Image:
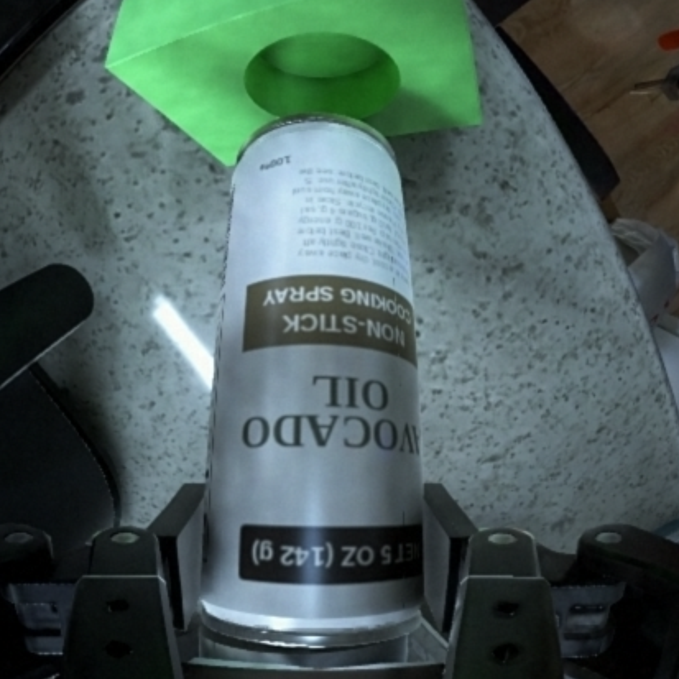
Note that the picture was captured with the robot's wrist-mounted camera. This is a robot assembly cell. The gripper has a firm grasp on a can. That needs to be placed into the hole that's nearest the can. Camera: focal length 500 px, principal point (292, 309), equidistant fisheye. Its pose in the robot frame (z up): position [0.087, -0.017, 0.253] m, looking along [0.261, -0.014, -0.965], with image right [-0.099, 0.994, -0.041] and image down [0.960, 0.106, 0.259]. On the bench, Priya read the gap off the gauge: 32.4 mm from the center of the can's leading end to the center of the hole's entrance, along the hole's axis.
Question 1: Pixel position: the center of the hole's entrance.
(322, 83)

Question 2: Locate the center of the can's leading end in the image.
(316, 169)

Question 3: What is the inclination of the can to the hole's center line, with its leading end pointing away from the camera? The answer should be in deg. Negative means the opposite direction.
13

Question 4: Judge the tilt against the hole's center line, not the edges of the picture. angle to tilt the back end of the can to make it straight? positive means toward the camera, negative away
-13°

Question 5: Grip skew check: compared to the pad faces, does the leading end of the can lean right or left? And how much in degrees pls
right, 1°

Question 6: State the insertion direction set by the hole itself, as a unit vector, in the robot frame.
[-0.89, -0.09, -0.44]

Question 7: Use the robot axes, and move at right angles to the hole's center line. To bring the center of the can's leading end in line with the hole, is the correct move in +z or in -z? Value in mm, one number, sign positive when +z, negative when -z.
2

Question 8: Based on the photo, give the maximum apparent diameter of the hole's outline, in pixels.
157 px

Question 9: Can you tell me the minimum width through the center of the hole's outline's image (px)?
92 px

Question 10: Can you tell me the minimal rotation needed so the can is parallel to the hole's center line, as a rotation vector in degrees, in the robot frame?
[-1, 13, 0]

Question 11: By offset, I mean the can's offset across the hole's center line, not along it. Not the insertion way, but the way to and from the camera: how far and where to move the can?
3 mm closer to the camera

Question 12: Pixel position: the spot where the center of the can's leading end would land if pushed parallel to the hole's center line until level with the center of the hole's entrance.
(315, 88)

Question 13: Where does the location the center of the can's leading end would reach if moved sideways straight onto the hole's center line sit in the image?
(323, 165)

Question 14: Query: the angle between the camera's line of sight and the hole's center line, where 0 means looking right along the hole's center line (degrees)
53°

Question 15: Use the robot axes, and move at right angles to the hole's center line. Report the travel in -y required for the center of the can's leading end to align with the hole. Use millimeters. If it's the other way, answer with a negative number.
-2

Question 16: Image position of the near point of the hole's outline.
(322, 31)
